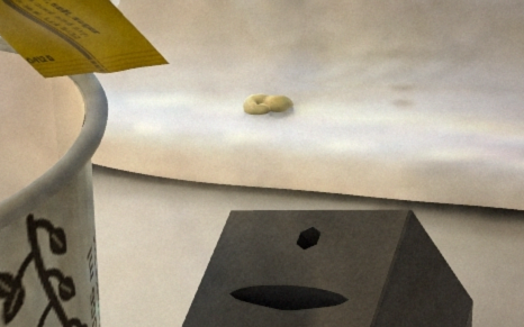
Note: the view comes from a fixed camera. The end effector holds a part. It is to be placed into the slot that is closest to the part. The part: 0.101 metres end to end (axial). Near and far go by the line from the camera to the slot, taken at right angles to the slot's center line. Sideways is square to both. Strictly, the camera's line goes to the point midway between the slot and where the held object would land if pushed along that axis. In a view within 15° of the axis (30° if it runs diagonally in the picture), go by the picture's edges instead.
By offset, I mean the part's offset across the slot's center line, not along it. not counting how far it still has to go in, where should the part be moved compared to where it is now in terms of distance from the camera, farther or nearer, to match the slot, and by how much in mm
nearer, 2.8 mm

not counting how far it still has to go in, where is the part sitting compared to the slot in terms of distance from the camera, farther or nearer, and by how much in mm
farther, 2.8 mm

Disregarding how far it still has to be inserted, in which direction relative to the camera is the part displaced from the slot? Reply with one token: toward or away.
away

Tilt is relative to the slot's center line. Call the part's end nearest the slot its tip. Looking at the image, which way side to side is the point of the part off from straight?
Right

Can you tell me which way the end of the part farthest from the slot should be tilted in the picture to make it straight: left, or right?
Right

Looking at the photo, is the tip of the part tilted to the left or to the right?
To the right.

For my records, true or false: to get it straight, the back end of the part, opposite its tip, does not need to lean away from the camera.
False

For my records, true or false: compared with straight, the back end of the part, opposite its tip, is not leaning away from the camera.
True

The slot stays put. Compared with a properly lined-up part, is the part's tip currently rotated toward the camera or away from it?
The tip is rotated 3° away from the camera.

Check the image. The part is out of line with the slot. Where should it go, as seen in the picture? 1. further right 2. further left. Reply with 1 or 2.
2

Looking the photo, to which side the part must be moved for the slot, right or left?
Left
